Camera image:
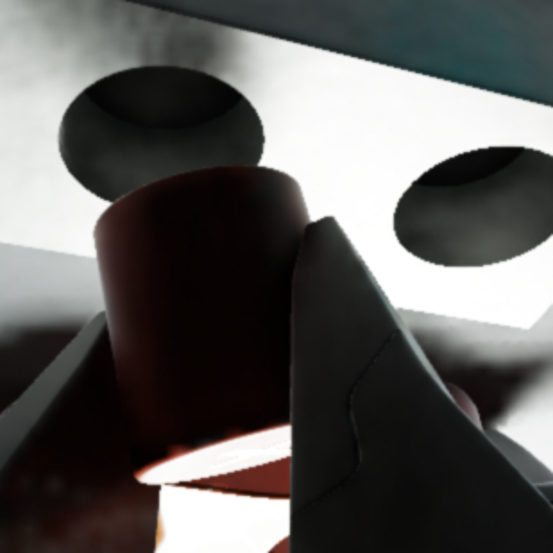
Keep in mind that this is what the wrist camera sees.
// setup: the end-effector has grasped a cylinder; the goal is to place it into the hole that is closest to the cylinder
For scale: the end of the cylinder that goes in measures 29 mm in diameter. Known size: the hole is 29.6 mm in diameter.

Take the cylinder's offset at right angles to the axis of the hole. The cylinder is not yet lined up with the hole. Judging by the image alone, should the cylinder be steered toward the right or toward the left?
Toward the left

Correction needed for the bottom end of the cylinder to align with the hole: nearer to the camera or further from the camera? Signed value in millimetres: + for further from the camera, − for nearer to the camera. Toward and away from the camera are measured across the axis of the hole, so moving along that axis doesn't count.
-1.7

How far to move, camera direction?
1.7 mm toward the camera.

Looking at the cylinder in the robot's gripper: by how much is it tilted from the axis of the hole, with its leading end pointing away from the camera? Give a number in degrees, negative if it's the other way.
-19

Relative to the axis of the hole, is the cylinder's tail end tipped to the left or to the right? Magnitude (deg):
right, 12°
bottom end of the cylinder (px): [198, 210]
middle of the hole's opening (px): [162, 145]
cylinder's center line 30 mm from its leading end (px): [248, 435]
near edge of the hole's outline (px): [162, 64]
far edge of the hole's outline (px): [162, 213]
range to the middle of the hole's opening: 12.4 cm
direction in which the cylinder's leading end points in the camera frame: [-0.24, -0.85, 0.46]
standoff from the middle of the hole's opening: 11.2 mm
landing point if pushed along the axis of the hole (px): [198, 153]
